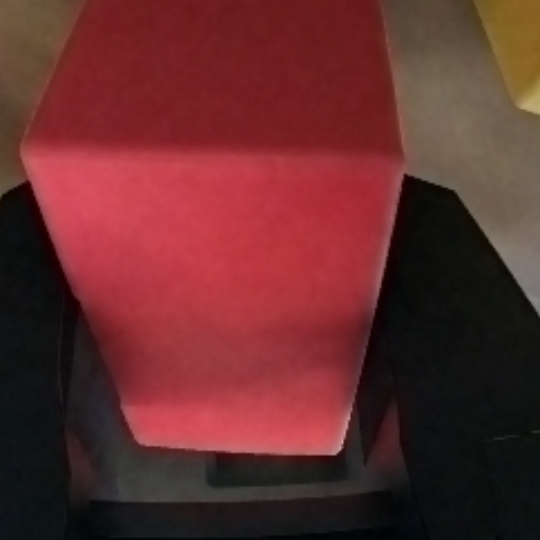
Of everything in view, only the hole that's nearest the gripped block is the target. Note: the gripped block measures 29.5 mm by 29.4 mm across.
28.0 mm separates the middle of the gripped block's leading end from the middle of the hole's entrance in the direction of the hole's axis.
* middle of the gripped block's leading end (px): [243, 366]
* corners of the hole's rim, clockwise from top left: [204, 338], [356, 330], [373, 477], [206, 488]
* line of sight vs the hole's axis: 15 deg
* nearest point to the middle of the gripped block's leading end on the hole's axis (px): [292, 361]
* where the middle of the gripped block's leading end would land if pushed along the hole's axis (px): [246, 411]

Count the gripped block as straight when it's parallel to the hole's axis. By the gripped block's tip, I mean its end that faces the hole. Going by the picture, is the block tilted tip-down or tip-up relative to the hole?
tip-down

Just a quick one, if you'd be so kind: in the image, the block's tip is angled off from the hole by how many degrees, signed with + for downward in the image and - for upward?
+8°

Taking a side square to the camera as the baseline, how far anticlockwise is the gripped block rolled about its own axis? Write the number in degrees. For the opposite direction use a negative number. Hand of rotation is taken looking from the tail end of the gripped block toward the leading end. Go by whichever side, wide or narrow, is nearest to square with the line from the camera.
-7

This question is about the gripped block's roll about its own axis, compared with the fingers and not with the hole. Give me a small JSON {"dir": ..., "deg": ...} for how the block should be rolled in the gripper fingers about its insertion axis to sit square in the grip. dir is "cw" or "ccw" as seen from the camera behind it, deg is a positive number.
{"dir": "ccw", "deg": 6}

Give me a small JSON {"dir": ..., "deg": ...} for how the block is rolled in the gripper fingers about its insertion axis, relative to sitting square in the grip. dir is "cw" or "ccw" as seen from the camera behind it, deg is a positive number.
{"dir": "cw", "deg": 6}

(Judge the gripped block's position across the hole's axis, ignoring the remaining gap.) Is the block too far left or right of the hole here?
left

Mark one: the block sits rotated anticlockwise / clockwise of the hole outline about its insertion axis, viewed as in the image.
clockwise

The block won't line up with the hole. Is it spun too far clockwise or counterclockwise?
It's spun 6° too far clockwise.
